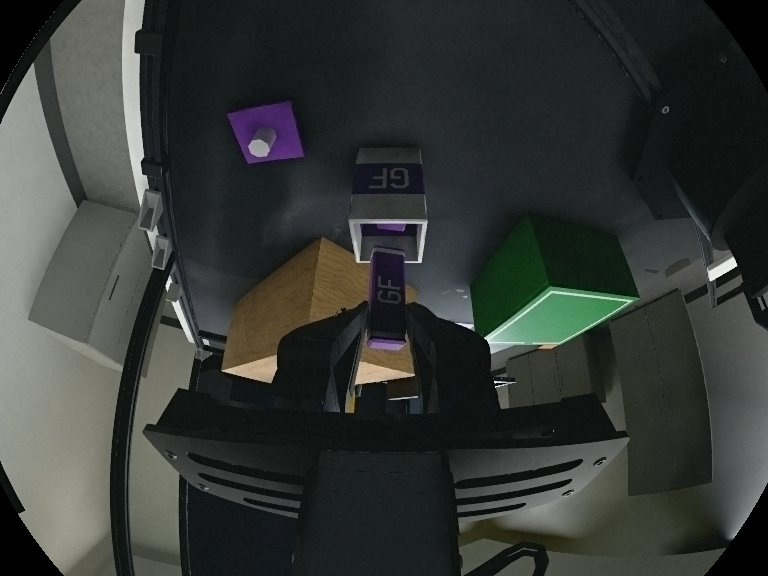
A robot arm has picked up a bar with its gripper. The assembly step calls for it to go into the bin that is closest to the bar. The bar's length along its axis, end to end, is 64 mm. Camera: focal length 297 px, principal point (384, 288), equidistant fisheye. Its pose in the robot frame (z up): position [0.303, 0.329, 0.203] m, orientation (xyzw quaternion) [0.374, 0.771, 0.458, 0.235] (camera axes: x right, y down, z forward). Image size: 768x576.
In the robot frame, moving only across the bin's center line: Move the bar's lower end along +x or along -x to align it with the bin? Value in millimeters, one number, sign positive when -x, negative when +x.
-6
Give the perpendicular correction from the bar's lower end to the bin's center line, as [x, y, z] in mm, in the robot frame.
[5.6, 5.1, 0.0]
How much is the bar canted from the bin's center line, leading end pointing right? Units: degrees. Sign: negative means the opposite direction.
-0.2
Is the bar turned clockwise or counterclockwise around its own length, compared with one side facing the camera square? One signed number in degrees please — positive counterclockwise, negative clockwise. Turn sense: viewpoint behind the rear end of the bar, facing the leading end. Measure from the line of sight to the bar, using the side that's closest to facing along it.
-13.1
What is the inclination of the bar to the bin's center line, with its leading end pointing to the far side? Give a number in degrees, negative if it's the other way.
1.8
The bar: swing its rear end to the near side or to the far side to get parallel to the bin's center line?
Far side
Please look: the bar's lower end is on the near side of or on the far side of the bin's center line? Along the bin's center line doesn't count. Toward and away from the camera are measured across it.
Near side
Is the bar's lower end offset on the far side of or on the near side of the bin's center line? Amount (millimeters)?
Near side, 8 mm
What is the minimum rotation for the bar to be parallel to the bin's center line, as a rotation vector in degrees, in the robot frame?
[-1, 2, 0]
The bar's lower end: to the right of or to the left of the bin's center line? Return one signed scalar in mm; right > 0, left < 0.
-1
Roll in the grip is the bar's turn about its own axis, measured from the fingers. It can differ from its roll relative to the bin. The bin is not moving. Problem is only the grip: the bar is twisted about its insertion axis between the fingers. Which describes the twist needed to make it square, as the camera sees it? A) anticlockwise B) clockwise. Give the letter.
A
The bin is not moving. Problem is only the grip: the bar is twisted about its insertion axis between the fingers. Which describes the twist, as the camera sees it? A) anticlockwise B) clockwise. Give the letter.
B
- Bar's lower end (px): (387, 251)
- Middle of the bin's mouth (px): (388, 243)
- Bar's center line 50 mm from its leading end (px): (386, 322)
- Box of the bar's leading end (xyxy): [370, 243, 404, 259]
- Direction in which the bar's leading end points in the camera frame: [0.02, -0.87, 0.50]
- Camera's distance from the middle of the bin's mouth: 20.6 cm
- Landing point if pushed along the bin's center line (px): (387, 237)
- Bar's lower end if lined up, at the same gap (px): (388, 258)
